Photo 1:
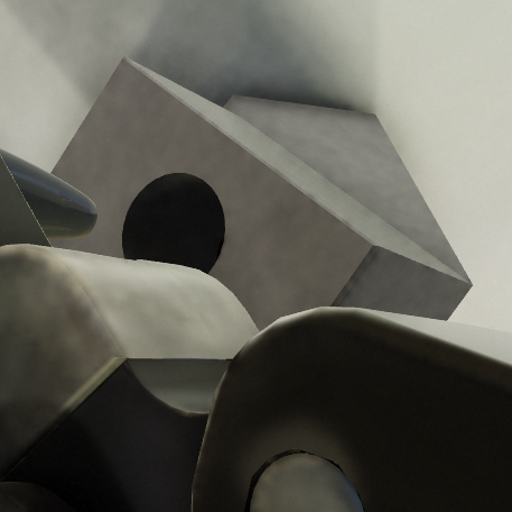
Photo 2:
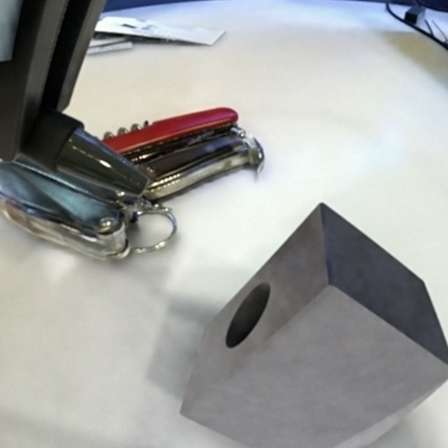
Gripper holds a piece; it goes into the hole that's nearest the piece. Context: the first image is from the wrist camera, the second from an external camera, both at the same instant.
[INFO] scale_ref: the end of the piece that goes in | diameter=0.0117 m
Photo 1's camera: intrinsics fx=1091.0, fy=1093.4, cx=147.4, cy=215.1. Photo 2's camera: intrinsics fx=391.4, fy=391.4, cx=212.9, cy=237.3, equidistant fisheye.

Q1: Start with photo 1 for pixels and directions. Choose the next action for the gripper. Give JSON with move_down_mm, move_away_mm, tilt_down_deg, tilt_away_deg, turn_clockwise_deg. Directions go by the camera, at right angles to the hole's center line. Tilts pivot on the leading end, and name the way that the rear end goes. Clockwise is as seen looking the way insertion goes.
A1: {"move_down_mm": -1.3, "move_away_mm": 11.3, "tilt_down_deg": -2, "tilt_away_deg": -4, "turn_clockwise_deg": 0}
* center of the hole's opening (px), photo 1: [171, 232]
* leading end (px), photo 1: [84, 217]
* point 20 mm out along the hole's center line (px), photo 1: [80, 203]
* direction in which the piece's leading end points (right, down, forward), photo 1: [0.62, 0.18, 0.76]
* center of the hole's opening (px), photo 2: [247, 314]
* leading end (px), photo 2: [145, 188]
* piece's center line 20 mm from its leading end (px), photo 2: [58, 141]
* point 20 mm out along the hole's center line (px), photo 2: [167, 265]
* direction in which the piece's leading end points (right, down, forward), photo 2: [0.87, 0.47, 0.15]
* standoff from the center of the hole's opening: 32.1 mm
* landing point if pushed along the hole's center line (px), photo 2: [279, 275]
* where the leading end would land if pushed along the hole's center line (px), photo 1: [238, 263]
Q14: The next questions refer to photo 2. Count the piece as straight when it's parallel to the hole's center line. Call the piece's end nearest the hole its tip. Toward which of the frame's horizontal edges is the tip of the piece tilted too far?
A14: Toward the top edge
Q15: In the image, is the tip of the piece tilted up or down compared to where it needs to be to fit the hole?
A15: up
